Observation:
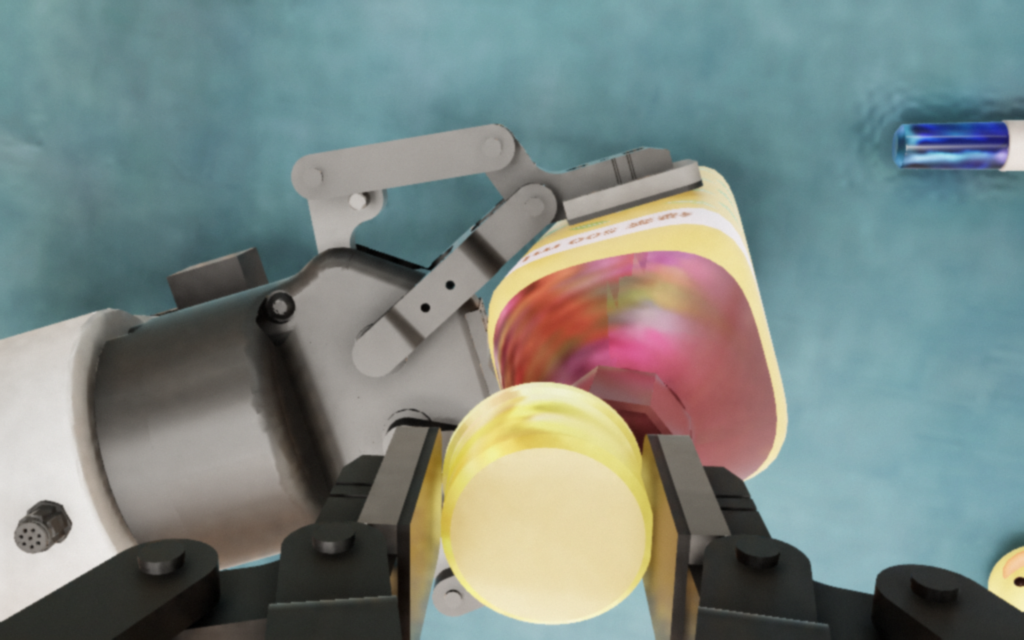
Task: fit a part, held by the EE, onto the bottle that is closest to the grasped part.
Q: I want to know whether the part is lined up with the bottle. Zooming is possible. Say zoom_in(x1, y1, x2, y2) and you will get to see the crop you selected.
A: zoom_in(350, 210, 780, 640)
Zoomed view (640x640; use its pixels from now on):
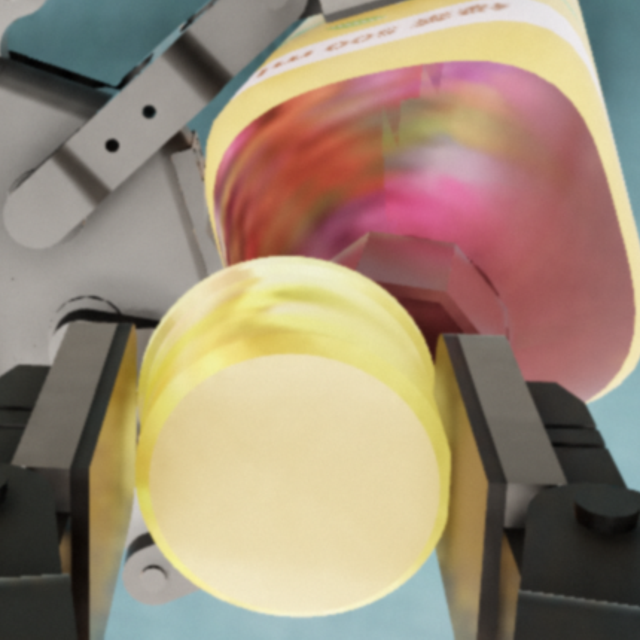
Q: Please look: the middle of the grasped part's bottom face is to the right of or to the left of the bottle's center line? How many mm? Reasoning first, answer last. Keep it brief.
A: Leading end at (287, 393), bottle at (385, 389)
Gap along the axis ≈ 6.4 mm
Pushed straight on, it lands at (295, 371)
Its miss has a component of 91.0 px left
Scale that way ≈ 8.69 px/mm
Offset = 91.0 / 8.69 = 10.5 mm
Answer: 10.5 mm left
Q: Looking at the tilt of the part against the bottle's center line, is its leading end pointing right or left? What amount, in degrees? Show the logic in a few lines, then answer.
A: Leading end at (287, 393)
20 mm back along its center line: (288, 473)
If it were straight, that would be at (256, 471)
The difference has a component of 31.5 px right
At about 10.09 px/mm, that's 31.5 / 10.09 = 3.1 mm
Its rear end leans asin(3.1 / 20) = 9° that way, so its leading end points left
Answer: 9° left
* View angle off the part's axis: 23°
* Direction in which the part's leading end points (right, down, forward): [0.02, -0.25, 0.97]
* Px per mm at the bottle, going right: 8.8
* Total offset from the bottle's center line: 10.6 mm
